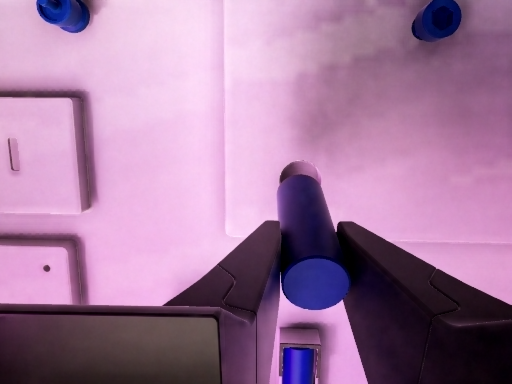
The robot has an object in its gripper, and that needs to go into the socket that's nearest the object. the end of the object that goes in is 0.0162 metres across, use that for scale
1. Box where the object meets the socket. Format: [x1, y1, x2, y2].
[180, 130, 390, 340]
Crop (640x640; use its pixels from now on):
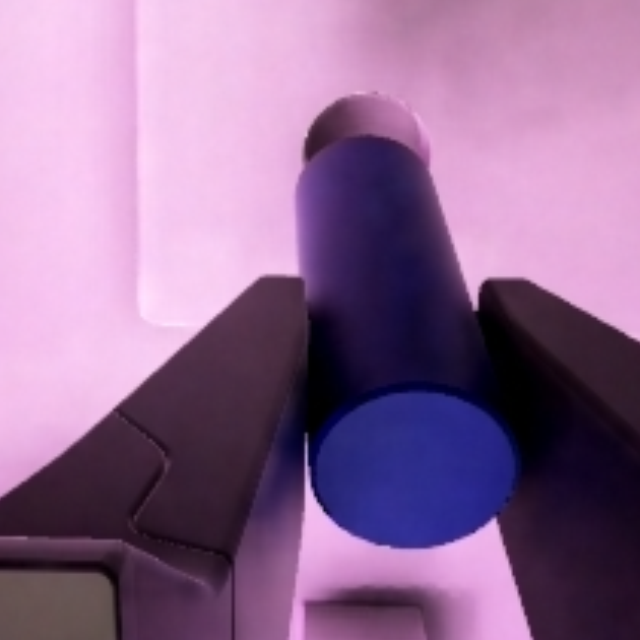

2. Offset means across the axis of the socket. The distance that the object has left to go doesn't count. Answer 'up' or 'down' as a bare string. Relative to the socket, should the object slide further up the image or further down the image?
up

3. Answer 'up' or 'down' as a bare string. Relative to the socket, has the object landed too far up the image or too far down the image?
down

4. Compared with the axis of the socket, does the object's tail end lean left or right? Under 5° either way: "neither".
neither

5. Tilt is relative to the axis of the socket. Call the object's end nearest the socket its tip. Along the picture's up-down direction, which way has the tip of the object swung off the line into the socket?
Upward

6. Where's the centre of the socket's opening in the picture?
[366, 156]

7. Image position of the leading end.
[364, 198]

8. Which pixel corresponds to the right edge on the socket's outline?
[430, 156]

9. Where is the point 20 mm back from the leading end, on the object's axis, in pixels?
[377, 285]

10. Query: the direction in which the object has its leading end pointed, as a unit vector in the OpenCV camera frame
[0.04, -0.42, 0.91]

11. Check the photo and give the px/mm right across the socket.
7.6

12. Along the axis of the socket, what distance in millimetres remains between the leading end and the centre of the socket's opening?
Unclear from nearly end-on: probably 14 to 30 mm. A look from the side would help.

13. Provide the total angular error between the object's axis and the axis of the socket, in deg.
13.9
